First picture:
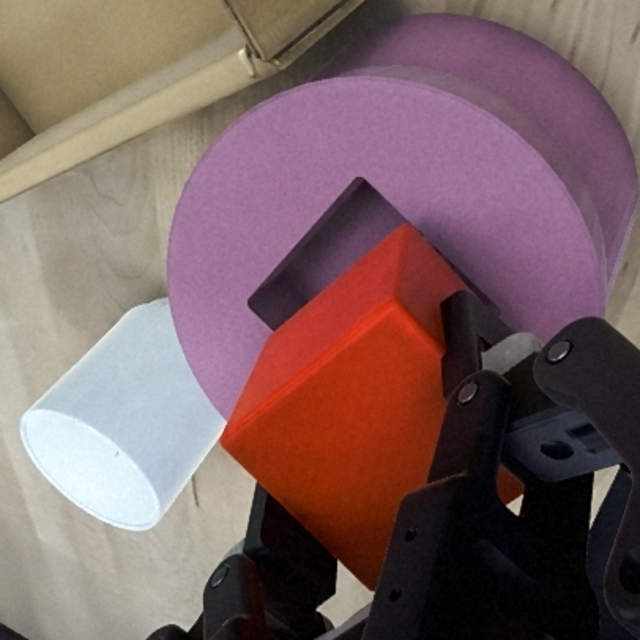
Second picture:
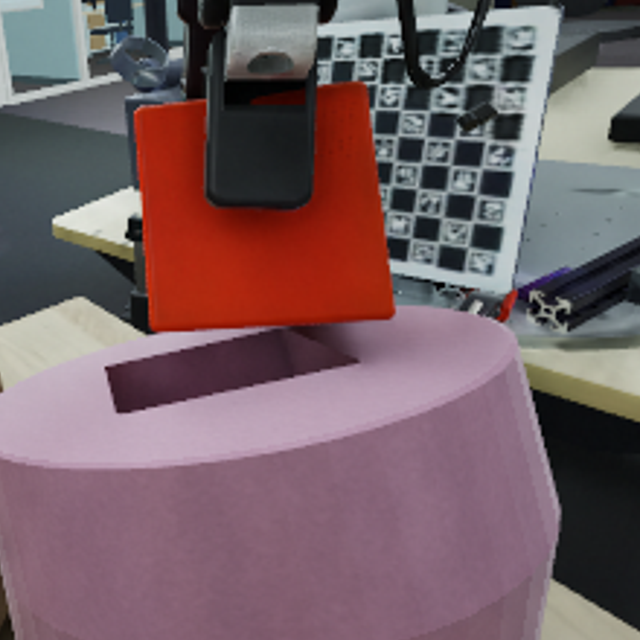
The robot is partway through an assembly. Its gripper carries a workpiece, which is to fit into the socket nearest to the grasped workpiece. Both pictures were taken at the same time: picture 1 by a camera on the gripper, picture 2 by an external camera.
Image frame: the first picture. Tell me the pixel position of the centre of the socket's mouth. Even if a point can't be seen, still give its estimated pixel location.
[367, 307]
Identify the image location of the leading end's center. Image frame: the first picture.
[399, 347]
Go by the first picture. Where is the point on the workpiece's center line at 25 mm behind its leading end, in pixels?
[392, 392]
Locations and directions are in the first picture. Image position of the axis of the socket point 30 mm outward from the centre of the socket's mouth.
[333, 350]
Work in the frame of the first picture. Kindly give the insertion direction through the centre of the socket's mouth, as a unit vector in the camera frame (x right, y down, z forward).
[0.29, -0.29, 0.91]
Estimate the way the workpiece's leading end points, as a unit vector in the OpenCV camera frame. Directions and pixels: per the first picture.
[0.11, -0.32, 0.94]
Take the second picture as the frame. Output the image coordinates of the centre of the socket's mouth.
[211, 364]
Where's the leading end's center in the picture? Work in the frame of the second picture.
[254, 323]
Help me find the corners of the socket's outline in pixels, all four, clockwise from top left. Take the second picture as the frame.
[104, 366], [281, 327], [364, 362], [116, 415]
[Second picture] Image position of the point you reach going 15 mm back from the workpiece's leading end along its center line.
[247, 264]
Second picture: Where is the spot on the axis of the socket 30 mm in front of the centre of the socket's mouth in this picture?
[183, 249]
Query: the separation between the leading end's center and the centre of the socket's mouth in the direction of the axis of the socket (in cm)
0.76
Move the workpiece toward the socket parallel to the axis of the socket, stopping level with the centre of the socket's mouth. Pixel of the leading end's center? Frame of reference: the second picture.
[261, 352]
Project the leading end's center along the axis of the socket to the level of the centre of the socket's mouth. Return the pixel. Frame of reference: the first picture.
[405, 336]
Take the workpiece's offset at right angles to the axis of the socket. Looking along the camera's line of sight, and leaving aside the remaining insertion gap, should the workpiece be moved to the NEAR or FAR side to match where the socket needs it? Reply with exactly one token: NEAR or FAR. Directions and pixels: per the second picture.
NEAR
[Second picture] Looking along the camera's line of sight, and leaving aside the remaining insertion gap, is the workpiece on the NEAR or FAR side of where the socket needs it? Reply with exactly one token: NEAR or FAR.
FAR
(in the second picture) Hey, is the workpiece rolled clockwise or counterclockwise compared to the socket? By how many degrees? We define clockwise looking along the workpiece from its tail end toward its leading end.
6.9 deg clockwise
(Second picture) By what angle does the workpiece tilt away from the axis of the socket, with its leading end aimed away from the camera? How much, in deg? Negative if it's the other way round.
-7.6
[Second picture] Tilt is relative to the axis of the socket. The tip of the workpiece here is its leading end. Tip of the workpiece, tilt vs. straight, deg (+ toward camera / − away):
7.6°
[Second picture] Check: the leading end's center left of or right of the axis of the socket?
Right
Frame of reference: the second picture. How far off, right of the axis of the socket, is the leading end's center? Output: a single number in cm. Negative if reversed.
+1.25
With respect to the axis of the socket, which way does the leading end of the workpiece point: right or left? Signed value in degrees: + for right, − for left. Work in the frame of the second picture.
-7.6
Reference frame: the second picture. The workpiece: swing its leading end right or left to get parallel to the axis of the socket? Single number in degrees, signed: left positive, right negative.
-7.6
